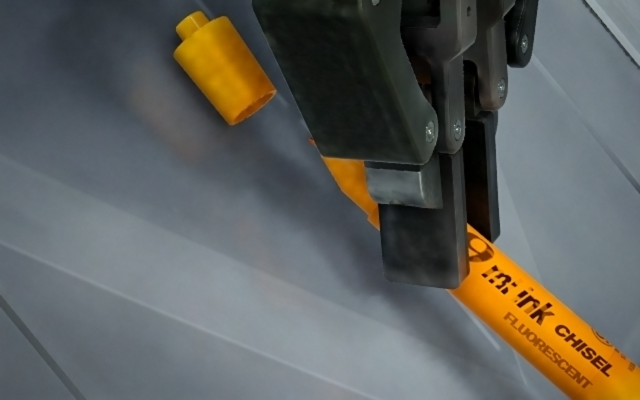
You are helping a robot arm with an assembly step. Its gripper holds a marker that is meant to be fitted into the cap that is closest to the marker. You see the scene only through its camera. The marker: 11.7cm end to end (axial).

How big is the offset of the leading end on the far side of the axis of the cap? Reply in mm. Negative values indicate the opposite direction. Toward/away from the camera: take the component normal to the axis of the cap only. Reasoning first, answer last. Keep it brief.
Leading end at (313, 134), cap at (253, 107)
Gap along the axis ≈ 16.0 mm
Pushed straight in, it lands at (278, 88)
Its miss has a component of 0.9 px to the near side
Scale that way ≈ 0.59 px/mm
Offset = 0.9 / 0.59 = 1.5 mm
Answer: -1.5

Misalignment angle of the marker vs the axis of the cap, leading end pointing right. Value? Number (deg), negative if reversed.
-12

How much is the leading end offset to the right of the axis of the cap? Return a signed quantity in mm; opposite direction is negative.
8.7

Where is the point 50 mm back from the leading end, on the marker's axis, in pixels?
(453, 256)

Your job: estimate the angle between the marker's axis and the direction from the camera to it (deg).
83°

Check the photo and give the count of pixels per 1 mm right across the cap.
3.7

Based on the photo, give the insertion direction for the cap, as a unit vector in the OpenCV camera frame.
[-0.59, -0.80, 0.09]

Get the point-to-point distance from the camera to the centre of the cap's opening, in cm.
43.6 cm

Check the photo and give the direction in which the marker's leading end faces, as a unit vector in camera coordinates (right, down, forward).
[-0.75, -0.65, 0.09]

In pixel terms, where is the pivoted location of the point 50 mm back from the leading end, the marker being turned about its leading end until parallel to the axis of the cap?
(423, 283)
